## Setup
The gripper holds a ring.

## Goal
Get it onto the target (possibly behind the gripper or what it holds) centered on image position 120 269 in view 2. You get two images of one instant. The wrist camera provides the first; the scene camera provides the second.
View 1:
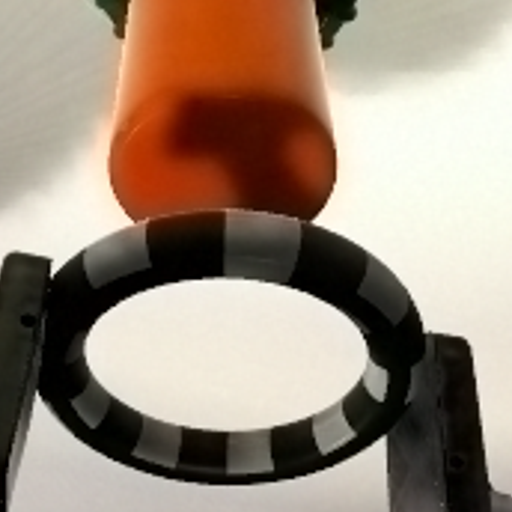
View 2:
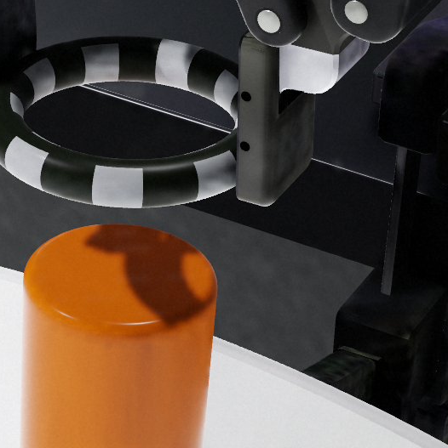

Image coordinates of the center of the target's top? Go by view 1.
(222, 183)
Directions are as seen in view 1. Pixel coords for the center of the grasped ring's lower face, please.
(226, 339)
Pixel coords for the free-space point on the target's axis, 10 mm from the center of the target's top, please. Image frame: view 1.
(222, 224)
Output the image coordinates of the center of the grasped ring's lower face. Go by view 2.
(128, 139)
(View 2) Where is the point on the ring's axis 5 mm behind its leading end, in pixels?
(129, 118)
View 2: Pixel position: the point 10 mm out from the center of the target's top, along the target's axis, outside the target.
(123, 229)
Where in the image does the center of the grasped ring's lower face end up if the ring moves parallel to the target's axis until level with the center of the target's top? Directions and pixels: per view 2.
(120, 274)
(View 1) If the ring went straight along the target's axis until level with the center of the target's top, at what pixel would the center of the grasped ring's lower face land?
(225, 191)
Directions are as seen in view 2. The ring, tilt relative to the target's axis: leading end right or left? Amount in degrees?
1.0° right
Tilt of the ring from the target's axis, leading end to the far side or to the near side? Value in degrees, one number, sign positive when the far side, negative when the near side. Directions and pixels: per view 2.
-1.6
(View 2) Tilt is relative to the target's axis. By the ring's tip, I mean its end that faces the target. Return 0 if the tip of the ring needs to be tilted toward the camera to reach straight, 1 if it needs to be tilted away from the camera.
1
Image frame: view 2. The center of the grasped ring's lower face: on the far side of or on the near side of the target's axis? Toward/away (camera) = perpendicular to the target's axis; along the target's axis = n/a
near side
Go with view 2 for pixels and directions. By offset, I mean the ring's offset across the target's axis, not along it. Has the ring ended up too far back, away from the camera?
No
